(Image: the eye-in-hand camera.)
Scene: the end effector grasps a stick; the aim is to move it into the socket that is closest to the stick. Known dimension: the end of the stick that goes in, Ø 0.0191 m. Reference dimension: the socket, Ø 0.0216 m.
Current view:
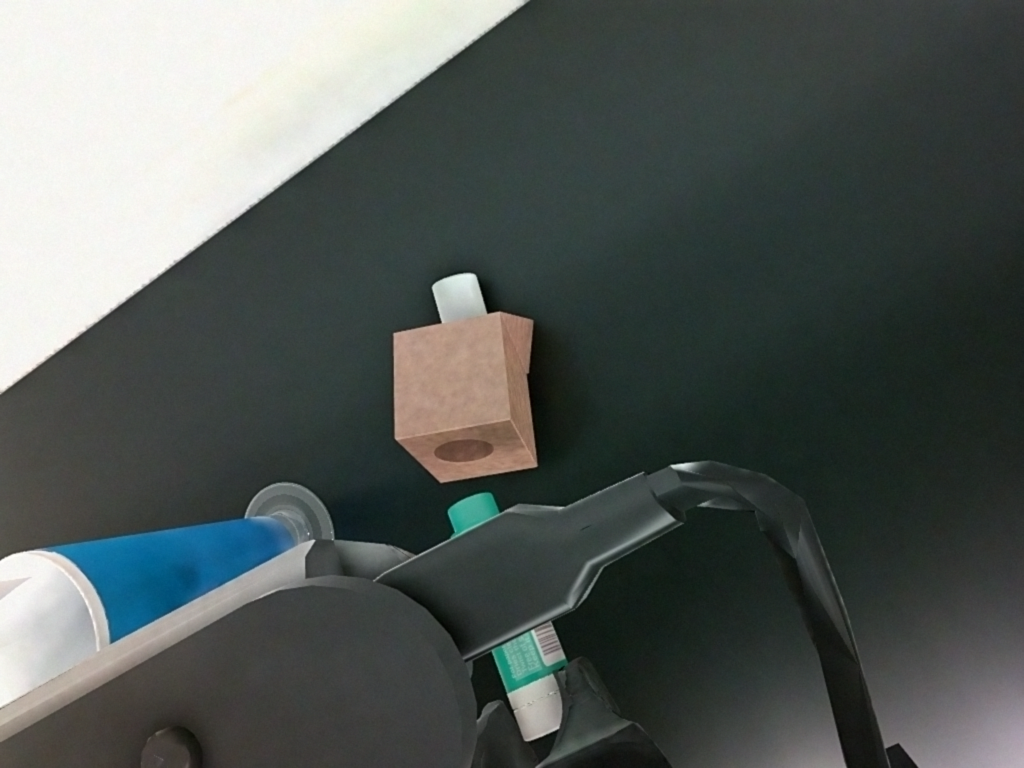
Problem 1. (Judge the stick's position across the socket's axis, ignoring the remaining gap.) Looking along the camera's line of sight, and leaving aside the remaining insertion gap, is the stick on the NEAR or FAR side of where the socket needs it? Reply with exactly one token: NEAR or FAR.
NEAR
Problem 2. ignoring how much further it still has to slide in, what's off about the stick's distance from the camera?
it's too close
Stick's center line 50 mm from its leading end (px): x=531, y=660
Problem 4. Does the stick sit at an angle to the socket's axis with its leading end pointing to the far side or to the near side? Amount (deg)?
Near side, 1°
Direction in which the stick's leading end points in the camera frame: [-0.38, -0.83, 0.40]
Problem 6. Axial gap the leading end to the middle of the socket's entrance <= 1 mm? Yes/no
No
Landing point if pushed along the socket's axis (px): x=465, y=434
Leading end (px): x=470, y=503
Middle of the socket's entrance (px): x=464, y=451
